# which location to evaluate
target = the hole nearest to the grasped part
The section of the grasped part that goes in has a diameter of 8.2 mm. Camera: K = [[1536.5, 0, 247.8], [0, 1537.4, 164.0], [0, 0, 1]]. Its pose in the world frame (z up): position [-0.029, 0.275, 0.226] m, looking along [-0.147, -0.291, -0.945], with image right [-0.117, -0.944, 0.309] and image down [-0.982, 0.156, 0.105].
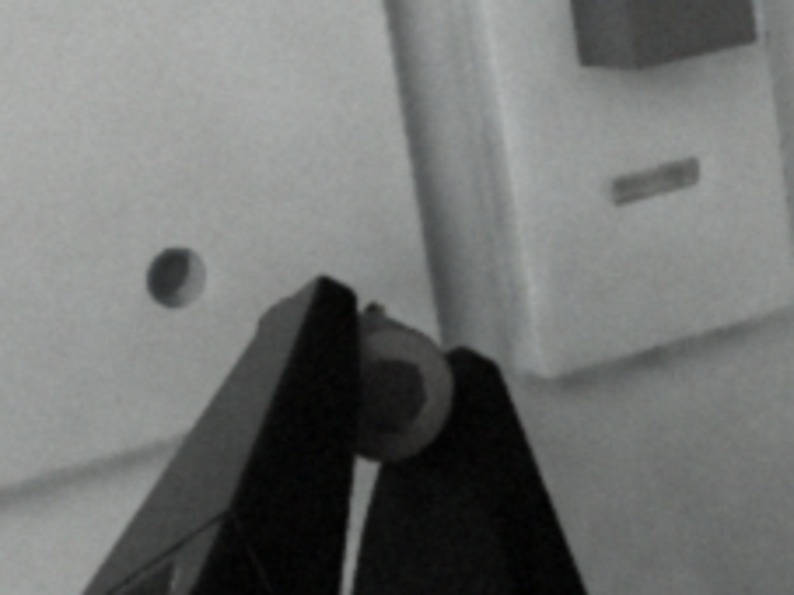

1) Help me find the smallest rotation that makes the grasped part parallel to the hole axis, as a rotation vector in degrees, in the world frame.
[0, 0, 0]
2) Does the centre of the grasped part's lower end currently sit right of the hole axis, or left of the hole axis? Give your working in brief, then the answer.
Leading end at (290, 333), hole at (177, 278)
Gap along the axis ≈ 54.9 mm
Pushed straight in, it lands at (162, 253)
Its miss has a component of 14.9 px left
Scale that way ≈ 6.71 px/mm
Offset = 14.9 / 6.71 = 2.2 mm
Answer: left
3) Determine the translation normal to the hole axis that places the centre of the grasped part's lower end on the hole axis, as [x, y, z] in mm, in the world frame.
[-4.0, -1.7, 0.0]
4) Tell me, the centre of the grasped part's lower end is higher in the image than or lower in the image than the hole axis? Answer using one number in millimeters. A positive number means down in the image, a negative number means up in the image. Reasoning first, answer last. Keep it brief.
Leading end at (290, 333), hole at (177, 278)
Gap along the axis ≈ 54.9 mm
Pushed straight in, it lands at (162, 253)
Its miss has a component of 25.5 px up in the image
Scale that way ≈ 6.84 px/mm
Offset = 25.5 / 6.84 = 3.7 mm
Answer: -3.7
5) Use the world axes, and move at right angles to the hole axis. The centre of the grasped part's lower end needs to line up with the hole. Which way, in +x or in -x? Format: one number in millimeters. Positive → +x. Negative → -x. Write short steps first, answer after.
Move right ≈ 2.2 mm, along [-0.12, -0.99, 0.00]
Move down in the image ≈ 3.7 mm, along [-0.99, 0.12, 0.00]
x: 2.2 × -0.12 + 3.7 × -0.99 = -3.9 mm
Answer: -3.9
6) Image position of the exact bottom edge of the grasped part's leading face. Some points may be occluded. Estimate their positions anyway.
(290, 370)
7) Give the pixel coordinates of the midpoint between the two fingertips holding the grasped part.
(373, 338)
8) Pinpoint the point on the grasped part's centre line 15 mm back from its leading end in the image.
(340, 364)
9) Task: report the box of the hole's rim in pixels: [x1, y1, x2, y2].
[147, 247, 207, 308]
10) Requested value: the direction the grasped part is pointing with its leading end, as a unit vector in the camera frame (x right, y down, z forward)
[-0.32, -0.11, 0.94]
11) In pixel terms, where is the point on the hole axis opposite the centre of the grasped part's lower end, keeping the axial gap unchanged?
(308, 364)
